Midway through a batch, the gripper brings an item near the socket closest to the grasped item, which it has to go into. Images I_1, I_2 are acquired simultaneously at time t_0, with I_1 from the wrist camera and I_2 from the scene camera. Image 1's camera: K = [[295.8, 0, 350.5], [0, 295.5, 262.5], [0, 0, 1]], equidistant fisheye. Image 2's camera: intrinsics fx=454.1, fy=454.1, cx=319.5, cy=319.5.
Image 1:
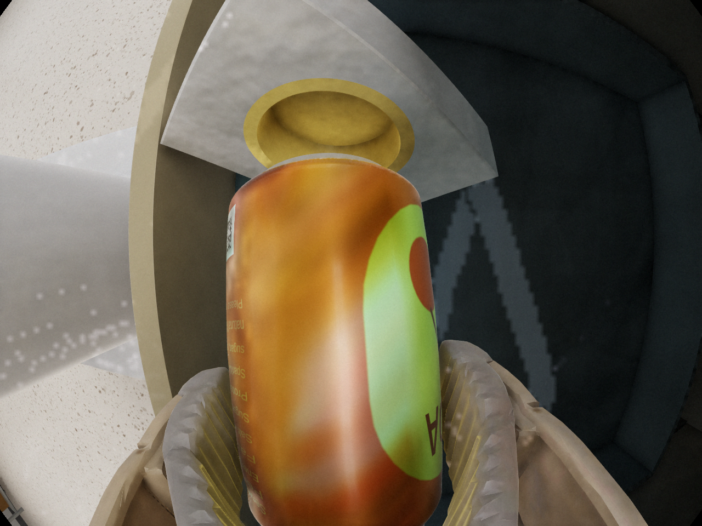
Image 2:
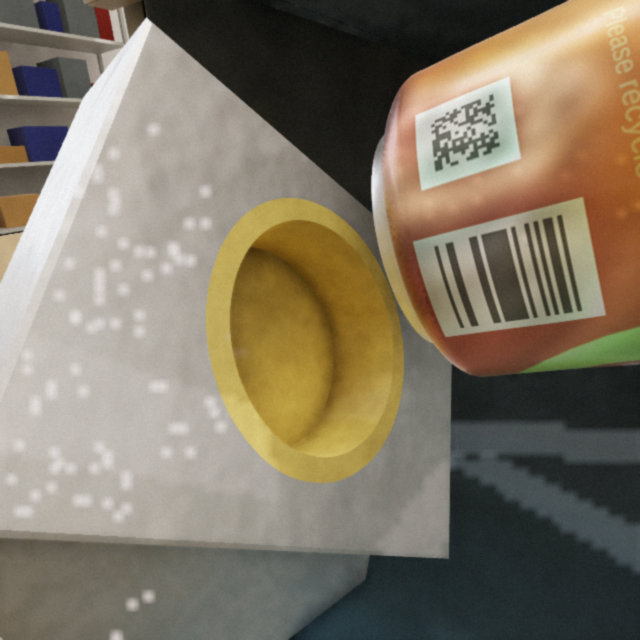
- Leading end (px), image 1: (324, 189)
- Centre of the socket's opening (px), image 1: (327, 144)
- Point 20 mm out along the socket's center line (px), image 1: (323, 180)
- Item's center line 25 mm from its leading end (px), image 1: (327, 257)
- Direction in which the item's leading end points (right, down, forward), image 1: [-0.07, -0.97, 0.21]
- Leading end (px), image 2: (419, 239)
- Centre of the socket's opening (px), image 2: (326, 334)
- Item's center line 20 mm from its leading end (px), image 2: (509, 215)
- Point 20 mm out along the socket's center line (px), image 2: (385, 322)
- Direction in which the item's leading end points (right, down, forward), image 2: [-0.83, 0.15, 0.54]
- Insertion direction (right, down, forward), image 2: [-0.73, 0.18, 0.66]
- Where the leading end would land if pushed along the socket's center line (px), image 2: (311, 275)
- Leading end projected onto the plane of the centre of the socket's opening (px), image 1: (333, 119)
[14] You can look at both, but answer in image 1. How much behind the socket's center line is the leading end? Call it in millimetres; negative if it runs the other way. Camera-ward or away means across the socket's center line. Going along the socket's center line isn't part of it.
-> -17.4
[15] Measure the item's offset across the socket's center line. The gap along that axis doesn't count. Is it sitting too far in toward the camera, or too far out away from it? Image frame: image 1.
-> Too far in toward the camera
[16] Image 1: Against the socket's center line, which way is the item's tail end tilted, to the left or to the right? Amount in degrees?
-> 8° right
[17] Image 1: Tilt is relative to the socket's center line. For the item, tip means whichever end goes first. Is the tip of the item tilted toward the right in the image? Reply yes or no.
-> no
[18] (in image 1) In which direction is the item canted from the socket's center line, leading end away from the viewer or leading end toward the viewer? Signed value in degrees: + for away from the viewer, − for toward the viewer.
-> -3
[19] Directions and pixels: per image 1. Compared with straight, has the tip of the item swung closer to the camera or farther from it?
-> closer
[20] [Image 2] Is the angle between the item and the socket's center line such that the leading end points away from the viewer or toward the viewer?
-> Toward
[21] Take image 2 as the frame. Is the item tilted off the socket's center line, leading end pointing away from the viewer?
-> No
